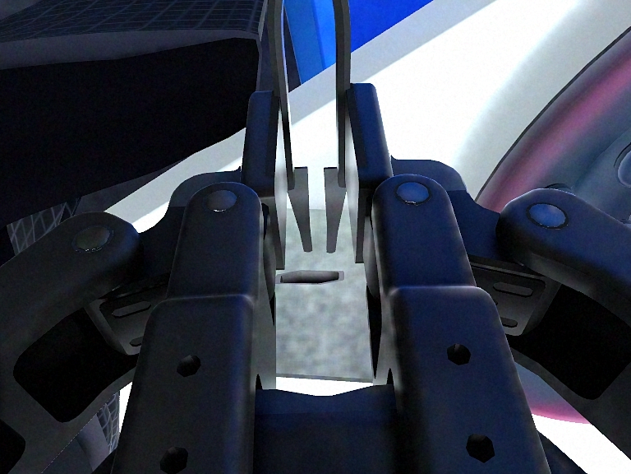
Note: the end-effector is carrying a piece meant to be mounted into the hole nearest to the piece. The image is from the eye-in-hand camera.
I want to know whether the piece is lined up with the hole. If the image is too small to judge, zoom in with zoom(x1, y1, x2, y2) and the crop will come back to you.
zoom(190, 80, 430, 320)
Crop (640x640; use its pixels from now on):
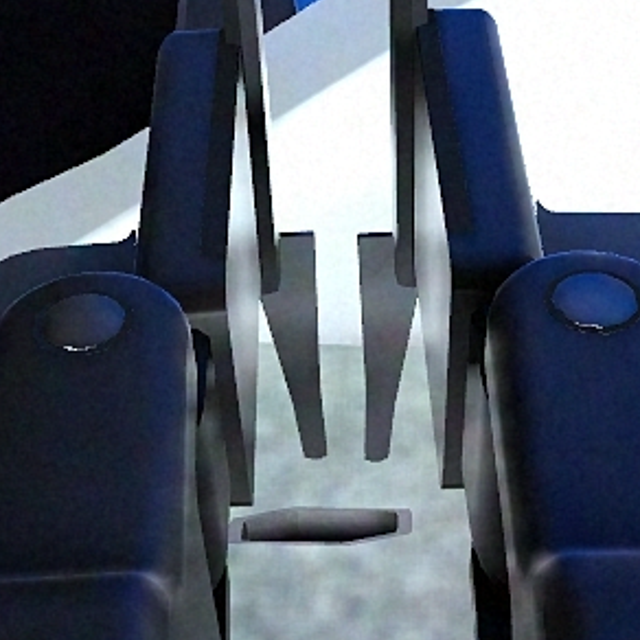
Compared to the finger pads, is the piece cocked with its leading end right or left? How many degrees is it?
0°
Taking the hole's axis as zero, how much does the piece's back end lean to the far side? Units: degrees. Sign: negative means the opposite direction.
1
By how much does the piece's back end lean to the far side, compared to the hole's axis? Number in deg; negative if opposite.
1
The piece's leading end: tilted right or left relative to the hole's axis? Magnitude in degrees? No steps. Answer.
0°
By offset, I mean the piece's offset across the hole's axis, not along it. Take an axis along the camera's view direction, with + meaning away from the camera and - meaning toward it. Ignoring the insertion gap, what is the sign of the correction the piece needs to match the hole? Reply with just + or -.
-
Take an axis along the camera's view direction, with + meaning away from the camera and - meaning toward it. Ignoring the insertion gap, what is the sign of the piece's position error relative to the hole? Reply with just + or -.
+
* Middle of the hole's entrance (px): (320, 526)
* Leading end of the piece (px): (346, 458)
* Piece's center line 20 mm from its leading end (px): (339, 304)
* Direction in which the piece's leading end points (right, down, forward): [0.04, 0.78, 0.62]
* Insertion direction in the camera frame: [0.03, 0.78, 0.63]
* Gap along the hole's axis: 6 mm
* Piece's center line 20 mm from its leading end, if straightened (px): (340, 305)
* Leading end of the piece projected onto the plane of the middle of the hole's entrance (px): (347, 500)
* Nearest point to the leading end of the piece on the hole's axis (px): (317, 483)
